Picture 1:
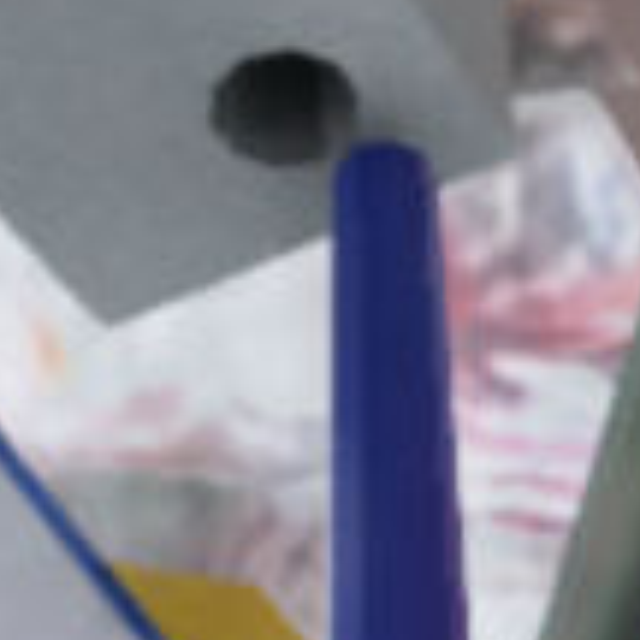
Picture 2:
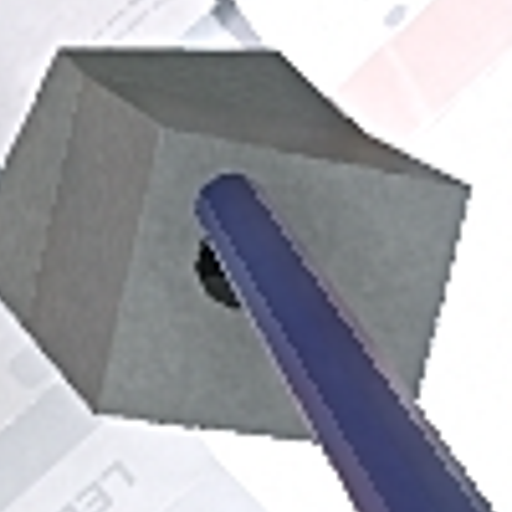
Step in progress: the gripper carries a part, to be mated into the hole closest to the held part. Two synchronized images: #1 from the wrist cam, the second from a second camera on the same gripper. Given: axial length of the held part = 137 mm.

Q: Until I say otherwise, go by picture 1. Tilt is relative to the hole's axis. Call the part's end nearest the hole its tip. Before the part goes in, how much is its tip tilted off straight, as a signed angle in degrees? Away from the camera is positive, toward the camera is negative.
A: +9°

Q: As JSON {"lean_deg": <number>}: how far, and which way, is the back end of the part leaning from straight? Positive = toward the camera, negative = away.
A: {"lean_deg": 9}

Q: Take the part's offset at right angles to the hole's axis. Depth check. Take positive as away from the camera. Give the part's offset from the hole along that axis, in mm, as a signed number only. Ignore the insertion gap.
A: +3.2

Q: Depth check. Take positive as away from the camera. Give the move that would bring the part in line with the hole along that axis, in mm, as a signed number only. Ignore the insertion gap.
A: -3.2

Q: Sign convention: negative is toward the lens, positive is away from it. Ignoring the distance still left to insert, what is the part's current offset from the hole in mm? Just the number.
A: 3.2

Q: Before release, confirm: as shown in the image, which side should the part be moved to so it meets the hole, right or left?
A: Left

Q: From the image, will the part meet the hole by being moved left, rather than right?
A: Yes

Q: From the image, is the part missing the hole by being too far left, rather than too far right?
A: No
